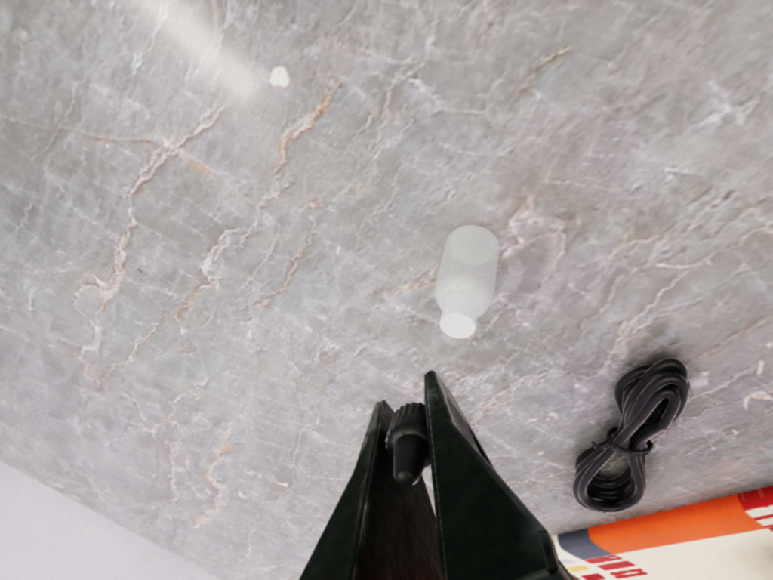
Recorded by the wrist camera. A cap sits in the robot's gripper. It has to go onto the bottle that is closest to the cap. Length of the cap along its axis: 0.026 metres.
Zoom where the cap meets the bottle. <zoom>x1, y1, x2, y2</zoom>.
<zoom>310, 210, 680, 580</zoom>
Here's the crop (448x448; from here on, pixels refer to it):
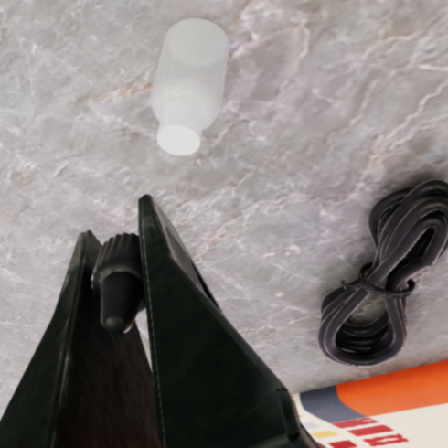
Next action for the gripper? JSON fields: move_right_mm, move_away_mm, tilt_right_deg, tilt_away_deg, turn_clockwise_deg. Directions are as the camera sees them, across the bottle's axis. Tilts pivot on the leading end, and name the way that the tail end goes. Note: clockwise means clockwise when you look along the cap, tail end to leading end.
{"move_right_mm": 6.0, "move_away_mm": -7.6, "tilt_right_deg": -1, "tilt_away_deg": 25, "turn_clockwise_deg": 0}
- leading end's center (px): (129, 260)
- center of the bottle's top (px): (178, 140)
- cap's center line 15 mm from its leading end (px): (121, 296)
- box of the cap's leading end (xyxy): [98, 232, 161, 288]
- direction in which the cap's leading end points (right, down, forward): [0.17, -0.30, 0.94]
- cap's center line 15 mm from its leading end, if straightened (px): (117, 316)
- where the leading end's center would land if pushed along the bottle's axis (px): (153, 154)
